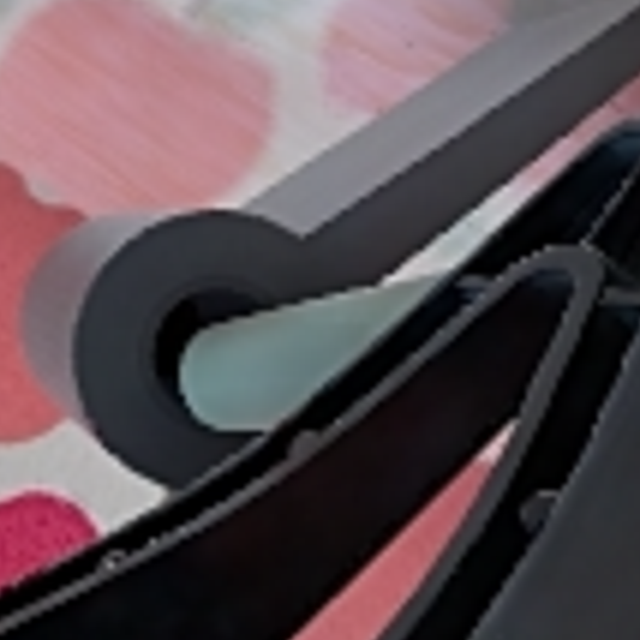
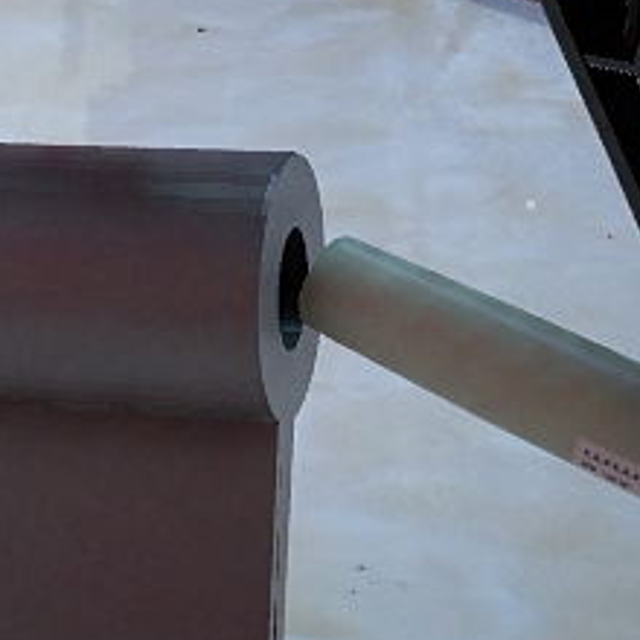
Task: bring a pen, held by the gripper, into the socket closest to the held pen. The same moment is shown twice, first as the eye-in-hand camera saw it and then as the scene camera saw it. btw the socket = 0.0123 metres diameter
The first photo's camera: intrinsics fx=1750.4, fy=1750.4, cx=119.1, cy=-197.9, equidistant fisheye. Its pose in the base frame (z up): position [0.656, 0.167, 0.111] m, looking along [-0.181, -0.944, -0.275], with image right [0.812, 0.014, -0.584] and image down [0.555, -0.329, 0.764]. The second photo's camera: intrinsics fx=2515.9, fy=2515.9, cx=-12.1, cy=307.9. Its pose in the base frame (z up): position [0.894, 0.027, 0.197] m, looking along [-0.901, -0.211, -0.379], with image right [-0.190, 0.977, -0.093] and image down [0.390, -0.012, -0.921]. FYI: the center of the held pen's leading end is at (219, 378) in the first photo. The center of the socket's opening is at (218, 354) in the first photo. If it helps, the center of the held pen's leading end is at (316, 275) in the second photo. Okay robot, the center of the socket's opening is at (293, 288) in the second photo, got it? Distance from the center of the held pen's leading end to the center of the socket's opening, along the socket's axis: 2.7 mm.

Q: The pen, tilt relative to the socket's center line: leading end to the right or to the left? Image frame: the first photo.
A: left
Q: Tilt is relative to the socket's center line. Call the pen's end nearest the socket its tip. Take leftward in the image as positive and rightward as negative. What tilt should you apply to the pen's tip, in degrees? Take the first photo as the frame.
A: -21°
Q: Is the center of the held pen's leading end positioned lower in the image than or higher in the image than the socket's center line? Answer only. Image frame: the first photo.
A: lower
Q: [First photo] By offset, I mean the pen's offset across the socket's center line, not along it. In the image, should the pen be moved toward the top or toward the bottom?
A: Top
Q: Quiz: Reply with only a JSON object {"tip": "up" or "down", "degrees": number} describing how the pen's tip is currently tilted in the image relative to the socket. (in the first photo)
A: {"tip": "down", "degrees": 8}
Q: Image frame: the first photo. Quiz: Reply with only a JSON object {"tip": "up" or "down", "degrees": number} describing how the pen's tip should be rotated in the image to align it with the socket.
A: {"tip": "up", "degrees": 8}
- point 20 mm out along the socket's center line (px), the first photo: (268, 371)
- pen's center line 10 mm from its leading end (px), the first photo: (281, 370)
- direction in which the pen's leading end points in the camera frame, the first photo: [-0.49, 0.34, 0.80]
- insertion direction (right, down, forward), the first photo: [-0.15, 0.23, 0.96]
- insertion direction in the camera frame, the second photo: [-0.93, -0.05, 0.36]
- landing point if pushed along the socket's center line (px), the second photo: (290, 274)
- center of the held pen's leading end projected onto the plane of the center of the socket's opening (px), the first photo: (213, 375)
